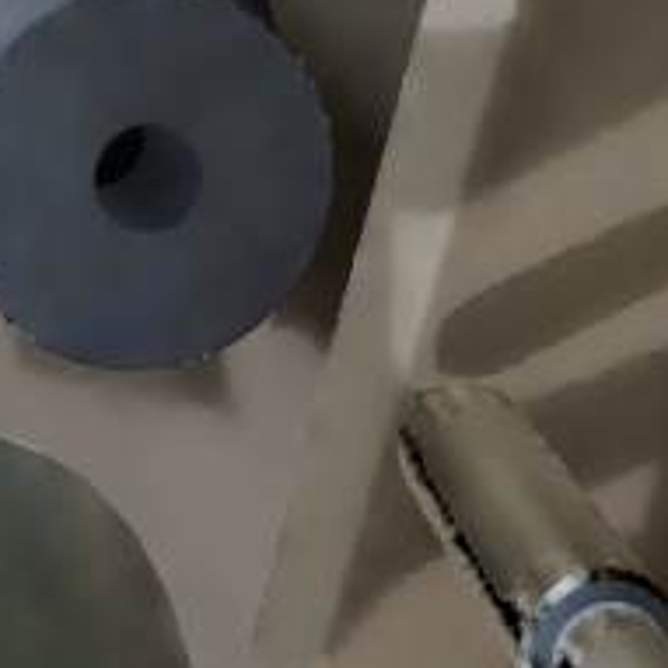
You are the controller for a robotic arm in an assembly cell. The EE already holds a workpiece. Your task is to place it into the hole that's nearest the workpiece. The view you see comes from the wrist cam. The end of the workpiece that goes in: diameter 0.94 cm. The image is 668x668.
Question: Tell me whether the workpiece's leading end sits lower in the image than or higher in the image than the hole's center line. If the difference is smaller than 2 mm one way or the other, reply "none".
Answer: none
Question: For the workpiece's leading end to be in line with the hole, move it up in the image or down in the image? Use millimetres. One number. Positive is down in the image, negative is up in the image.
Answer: 0.1
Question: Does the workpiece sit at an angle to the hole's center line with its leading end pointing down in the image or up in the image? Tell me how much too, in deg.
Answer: Up, 3 degrees
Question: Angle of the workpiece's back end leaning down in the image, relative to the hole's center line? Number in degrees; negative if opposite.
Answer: 3
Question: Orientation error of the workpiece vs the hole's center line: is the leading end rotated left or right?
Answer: Right
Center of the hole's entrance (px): (148, 178)
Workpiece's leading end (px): (427, 394)
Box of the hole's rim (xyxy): [94, 123, 201, 232]
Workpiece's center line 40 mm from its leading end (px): (574, 609)
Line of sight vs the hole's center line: 15 degrees
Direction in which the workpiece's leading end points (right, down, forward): [-0.19, -0.10, 0.98]
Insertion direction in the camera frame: [-0.30, -0.04, 0.95]
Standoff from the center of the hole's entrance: 100.3 mm
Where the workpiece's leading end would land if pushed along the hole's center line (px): (146, 177)
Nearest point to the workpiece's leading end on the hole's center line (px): (430, 395)
